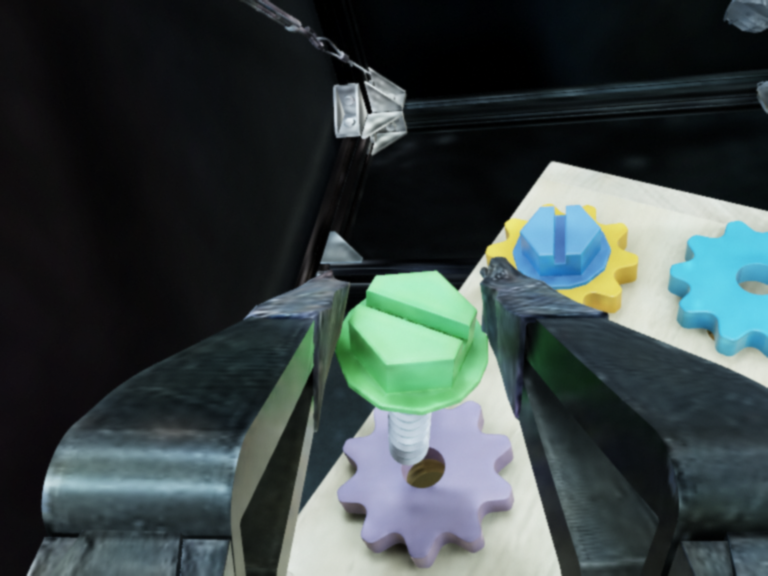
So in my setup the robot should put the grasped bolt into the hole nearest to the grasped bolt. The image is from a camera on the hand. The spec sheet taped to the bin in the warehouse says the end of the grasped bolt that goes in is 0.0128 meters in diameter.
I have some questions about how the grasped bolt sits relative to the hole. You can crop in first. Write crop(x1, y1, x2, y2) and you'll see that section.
crop(280, 310, 520, 550)
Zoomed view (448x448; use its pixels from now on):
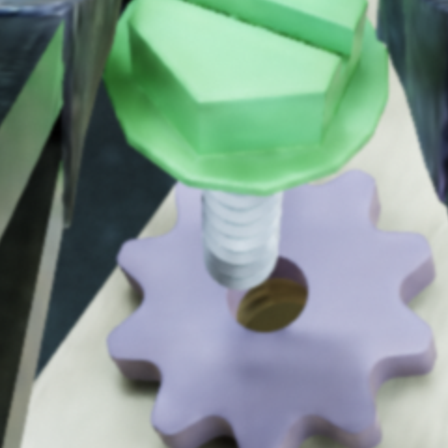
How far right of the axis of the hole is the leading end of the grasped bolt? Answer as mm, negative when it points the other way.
-2
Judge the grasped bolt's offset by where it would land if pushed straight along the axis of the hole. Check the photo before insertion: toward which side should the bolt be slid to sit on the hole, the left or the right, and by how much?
The right, 2 mm
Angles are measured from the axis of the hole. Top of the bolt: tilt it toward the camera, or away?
Away
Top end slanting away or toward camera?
toward
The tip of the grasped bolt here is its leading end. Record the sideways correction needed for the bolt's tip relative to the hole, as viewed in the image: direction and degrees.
Right, 11.1°
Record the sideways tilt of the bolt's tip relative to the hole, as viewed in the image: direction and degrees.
Left, 11.1°
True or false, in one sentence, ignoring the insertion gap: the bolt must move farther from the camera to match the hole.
True, it must move farther from the camera.
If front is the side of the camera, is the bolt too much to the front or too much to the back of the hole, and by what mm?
Too much to the front, 4 mm.
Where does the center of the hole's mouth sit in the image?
(267, 292)
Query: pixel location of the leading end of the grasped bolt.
(239, 257)
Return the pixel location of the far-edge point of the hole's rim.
(252, 258)
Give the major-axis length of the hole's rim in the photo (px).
82
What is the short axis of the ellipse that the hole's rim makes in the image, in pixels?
75
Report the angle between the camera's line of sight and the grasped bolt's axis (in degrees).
26.7
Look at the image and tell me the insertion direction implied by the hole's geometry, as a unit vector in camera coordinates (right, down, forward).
[0.22, 0.64, 0.74]
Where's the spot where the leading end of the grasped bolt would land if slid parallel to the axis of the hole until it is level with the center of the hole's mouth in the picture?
(264, 316)
